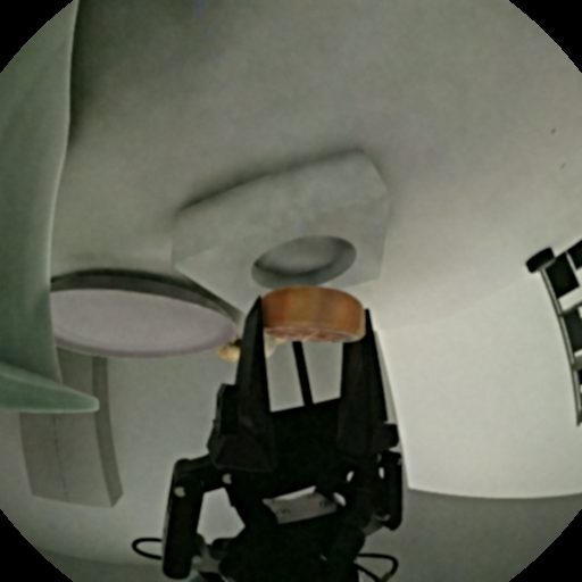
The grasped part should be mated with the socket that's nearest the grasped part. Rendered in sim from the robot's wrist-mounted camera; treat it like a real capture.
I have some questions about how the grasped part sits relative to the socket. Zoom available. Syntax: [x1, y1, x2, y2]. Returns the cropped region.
[210, 130, 420, 340]
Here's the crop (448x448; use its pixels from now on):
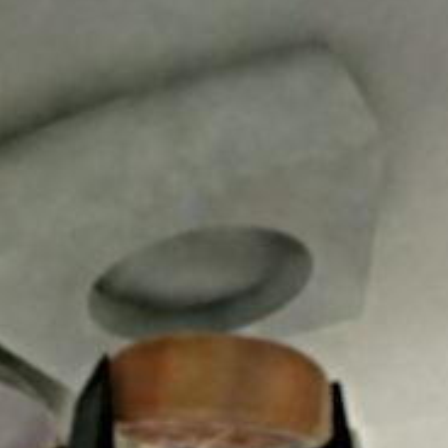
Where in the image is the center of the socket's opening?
(202, 294)
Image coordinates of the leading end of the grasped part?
(217, 359)
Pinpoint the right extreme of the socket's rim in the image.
(313, 269)
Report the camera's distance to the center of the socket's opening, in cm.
13.9 cm
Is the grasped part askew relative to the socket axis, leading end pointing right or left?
right
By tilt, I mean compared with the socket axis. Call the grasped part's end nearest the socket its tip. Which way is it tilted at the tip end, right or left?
right
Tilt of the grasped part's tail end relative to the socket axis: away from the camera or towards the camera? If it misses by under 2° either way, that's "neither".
away
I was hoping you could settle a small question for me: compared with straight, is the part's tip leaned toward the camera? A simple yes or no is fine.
Yes
